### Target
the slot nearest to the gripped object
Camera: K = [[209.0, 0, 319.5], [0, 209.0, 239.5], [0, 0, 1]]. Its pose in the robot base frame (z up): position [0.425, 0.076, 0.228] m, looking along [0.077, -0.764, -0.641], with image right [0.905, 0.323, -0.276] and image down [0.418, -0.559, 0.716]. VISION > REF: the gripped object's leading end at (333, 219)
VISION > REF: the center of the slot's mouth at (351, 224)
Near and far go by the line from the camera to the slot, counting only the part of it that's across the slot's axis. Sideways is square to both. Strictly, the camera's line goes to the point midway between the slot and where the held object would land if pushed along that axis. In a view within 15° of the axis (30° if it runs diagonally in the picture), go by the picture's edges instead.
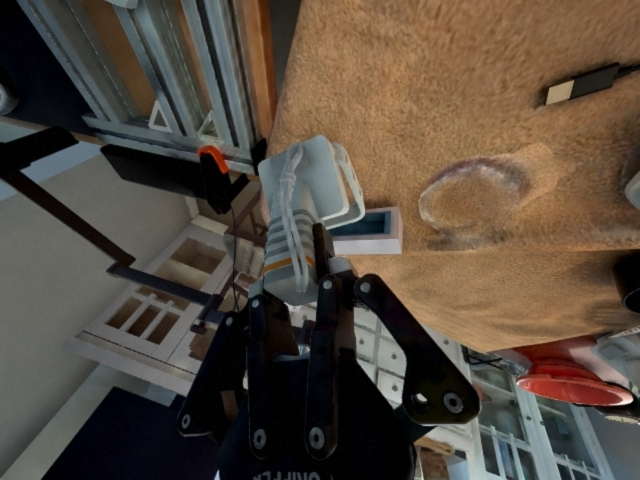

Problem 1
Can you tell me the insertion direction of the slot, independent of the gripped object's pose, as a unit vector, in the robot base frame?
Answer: [0.62, -0.73, -0.28]
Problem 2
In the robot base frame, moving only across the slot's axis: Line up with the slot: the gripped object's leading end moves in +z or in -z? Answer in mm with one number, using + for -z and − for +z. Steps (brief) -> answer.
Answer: Move right ≈ 14.6 mm, along [0.54, 0.66, -0.51]
Move away from the camera ≈ 0.7 mm, along [-0.56, -0.17, -0.81]
z: 14.6 × -0.51 + 0.7 × -0.81 = -8.0 mm
Answer: +8.0
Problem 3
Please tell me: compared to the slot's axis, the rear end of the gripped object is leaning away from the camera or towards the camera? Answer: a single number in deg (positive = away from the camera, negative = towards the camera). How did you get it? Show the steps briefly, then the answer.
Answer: If it were straight, the gripped object would be seen about 41° from end-on
It's seen about 47° from end-on
Its rear end leans 47 - 41 = 6° away from the camera, so its leading end points towards the camera
Answer: +6
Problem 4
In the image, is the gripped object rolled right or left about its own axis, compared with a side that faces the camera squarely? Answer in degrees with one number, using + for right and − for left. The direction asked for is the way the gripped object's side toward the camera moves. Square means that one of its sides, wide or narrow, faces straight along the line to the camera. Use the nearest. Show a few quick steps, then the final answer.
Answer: Across its leading end, its midline runs from (308, 226) to (360, 211)
Square to the camera, that would run from (309, 233) to (357, 204)
So it's rolled about 21° left
Answer: -21
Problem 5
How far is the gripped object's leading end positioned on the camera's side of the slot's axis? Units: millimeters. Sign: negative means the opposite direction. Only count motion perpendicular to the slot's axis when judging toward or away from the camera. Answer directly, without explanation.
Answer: +0.7
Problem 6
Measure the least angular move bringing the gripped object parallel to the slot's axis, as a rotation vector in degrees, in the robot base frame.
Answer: [4, 5, -2]
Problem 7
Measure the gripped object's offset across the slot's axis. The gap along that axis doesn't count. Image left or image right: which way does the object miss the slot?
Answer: Image left
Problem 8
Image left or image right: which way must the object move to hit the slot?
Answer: Image right
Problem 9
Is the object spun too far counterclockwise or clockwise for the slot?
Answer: Counterclockwise
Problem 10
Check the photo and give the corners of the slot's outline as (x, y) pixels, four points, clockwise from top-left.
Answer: (323, 218), (385, 212), (384, 232), (320, 235)
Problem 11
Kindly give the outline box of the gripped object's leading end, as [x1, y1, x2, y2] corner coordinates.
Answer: [307, 203, 361, 235]
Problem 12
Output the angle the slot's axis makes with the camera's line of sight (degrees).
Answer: 37°
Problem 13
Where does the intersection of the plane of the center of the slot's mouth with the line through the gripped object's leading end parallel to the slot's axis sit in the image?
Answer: (340, 231)
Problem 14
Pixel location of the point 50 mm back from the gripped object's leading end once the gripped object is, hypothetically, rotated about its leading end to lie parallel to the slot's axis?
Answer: (313, 189)
